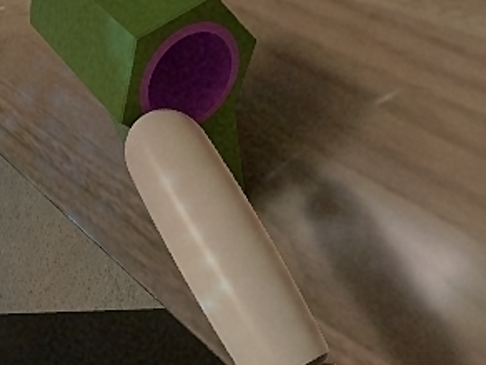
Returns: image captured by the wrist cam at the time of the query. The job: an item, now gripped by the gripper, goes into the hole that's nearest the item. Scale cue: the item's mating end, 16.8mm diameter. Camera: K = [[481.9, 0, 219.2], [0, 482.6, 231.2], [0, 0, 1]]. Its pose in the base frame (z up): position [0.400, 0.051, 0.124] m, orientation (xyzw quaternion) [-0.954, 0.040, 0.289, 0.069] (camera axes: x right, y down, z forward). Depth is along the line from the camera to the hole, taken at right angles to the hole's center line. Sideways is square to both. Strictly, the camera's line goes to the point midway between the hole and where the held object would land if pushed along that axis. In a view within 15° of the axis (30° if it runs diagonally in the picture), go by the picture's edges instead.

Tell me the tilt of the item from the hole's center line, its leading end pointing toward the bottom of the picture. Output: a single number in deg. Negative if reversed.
-12
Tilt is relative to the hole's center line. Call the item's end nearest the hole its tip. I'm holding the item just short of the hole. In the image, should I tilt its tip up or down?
Down
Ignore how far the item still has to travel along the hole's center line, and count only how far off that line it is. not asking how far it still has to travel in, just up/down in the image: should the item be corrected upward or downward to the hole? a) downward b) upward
b
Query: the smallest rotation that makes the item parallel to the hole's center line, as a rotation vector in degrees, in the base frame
[-3, -3, 14]
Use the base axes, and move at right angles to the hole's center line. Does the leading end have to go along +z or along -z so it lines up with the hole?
-z
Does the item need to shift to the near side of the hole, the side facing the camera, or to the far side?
far
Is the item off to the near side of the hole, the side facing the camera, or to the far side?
near
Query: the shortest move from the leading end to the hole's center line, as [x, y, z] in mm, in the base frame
[7.9, 7.2, -5.5]
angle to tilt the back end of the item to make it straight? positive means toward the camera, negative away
+7°
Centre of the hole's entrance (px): [191, 81]
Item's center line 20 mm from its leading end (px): [195, 201]
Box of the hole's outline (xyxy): [148, 31, 231, 124]
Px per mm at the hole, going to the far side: 3.5
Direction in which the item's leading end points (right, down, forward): [-0.47, -0.82, 0.33]
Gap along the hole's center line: 2 mm
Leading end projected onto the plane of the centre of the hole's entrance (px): [144, 116]
